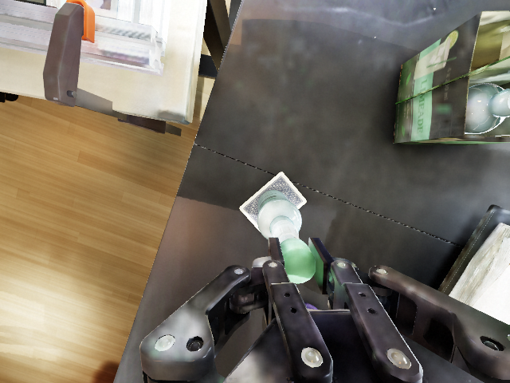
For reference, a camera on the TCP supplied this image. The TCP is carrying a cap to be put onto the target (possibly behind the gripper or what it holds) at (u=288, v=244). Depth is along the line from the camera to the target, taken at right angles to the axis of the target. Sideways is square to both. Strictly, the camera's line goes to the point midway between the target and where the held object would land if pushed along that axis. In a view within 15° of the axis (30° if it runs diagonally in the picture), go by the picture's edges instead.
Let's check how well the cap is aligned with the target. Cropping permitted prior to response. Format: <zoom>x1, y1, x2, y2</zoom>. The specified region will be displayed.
<zoom>250, 180, 350, 280</zoom>
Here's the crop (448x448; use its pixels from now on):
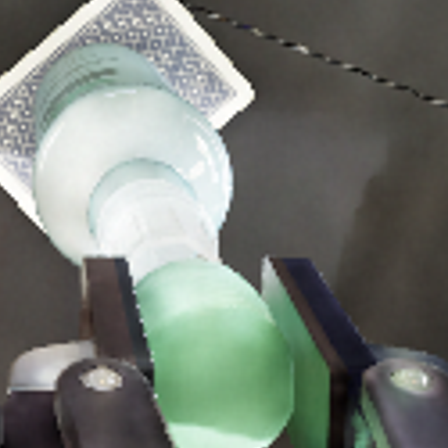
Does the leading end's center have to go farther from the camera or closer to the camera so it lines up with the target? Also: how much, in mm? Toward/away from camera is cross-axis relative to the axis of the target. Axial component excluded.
2.0 mm closer
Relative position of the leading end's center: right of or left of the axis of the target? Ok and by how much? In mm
0.3 mm right
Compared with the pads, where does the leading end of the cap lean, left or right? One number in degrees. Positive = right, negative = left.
0
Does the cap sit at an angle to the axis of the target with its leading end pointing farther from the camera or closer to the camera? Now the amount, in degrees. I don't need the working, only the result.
3° farther
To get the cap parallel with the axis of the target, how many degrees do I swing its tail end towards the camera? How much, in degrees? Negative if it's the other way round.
-3
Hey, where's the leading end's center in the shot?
(190, 329)
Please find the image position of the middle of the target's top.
(171, 286)
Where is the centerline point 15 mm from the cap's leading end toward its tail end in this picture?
(206, 365)
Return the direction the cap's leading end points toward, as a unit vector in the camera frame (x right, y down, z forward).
[0.00, -0.10, 1.00]
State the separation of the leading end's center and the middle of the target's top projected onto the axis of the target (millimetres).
14.3
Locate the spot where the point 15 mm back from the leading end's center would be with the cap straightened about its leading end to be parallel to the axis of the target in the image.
(206, 370)
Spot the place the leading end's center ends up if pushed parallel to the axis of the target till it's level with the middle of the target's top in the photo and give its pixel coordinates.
(176, 295)
